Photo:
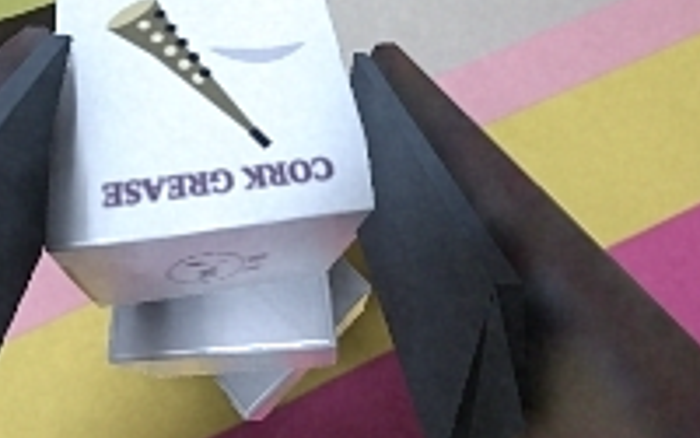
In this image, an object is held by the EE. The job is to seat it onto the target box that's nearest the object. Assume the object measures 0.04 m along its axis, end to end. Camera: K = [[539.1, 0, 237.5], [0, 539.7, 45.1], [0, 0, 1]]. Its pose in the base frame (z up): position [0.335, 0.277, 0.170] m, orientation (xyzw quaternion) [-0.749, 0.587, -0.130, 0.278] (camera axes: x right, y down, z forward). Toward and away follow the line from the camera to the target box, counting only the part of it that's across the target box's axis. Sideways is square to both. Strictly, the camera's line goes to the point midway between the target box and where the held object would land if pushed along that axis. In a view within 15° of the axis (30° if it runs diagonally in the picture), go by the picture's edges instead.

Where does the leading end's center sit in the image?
(201, 183)

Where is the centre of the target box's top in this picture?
(216, 222)

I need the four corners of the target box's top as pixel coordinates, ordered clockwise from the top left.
(124, 127), (307, 108), (339, 349), (104, 365)

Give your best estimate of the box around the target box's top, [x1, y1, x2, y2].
[104, 108, 339, 365]

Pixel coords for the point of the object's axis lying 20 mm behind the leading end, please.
(202, 139)

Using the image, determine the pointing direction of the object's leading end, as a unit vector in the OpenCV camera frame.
[-0.06, 0.57, 0.82]

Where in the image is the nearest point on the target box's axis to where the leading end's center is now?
(212, 215)

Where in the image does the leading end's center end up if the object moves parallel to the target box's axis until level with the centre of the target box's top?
(205, 191)

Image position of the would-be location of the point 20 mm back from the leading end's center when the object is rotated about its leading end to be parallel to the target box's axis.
(178, 139)

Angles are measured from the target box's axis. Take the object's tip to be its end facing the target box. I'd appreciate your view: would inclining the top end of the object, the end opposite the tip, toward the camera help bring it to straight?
No

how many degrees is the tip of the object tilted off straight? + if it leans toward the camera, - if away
-6°

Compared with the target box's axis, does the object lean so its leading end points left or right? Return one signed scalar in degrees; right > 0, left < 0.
-10

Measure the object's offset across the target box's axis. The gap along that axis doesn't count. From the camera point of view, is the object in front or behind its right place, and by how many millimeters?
Behind, 6.7 mm

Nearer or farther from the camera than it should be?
farther

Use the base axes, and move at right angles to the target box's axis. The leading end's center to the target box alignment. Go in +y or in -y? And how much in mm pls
4.1 mm -y

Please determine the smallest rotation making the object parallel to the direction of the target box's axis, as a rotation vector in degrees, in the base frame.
[-11, -3, 0]

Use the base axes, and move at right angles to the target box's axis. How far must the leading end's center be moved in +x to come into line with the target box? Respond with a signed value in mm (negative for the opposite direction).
-5.3

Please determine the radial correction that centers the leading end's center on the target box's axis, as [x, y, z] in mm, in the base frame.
[-5.3, -4.1, 0.0]

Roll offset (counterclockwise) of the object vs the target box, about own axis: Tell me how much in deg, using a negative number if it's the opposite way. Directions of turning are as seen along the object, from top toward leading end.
6

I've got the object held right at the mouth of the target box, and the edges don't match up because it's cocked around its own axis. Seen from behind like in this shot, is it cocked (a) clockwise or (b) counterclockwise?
b

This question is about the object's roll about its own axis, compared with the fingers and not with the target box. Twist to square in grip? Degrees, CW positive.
+9°

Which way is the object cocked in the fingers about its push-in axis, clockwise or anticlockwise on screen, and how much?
anticlockwise, 9°
